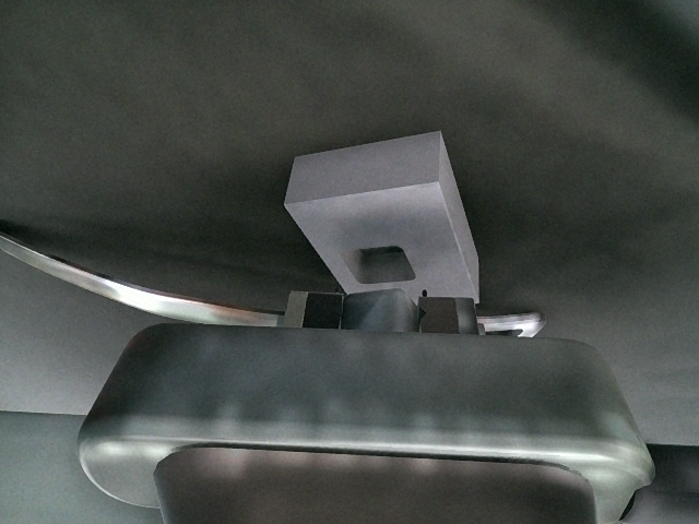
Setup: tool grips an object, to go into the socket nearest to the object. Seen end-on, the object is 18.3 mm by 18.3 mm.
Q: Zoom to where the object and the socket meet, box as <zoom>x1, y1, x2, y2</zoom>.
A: <zoom>300, 180, 480, 360</zoom>
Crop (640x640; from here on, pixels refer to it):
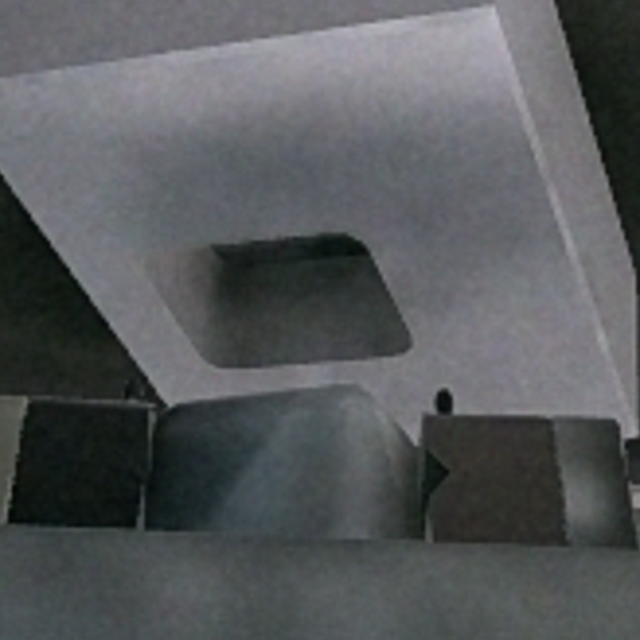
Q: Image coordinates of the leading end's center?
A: [294, 423]
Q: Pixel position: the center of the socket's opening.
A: [279, 305]
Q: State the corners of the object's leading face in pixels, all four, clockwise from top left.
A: [148, 395], [364, 365], [433, 451], [232, 475]
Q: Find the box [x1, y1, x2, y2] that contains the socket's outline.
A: [132, 229, 420, 372]
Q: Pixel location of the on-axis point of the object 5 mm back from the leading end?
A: [292, 482]
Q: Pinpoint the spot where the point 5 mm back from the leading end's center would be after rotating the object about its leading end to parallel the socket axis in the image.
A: [288, 479]
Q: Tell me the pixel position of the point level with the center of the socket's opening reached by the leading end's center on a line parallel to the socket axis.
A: [305, 309]
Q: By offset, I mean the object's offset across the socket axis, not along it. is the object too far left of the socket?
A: no
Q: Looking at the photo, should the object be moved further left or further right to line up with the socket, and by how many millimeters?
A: Further left, 2 mm
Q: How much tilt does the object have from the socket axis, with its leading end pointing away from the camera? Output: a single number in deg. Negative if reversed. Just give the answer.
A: -4
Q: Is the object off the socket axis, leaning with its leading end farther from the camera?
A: no
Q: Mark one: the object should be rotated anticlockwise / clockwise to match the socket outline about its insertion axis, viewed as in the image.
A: clockwise
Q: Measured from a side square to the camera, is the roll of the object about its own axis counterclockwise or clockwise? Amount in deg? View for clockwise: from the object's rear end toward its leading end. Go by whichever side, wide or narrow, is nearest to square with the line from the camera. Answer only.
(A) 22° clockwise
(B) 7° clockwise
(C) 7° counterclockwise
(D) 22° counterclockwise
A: D
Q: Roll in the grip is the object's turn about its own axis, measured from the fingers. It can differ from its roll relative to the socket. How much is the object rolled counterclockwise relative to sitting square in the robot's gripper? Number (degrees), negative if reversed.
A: 22
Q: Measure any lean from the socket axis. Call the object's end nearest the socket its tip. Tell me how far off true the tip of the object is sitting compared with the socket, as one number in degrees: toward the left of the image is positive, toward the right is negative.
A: 3°
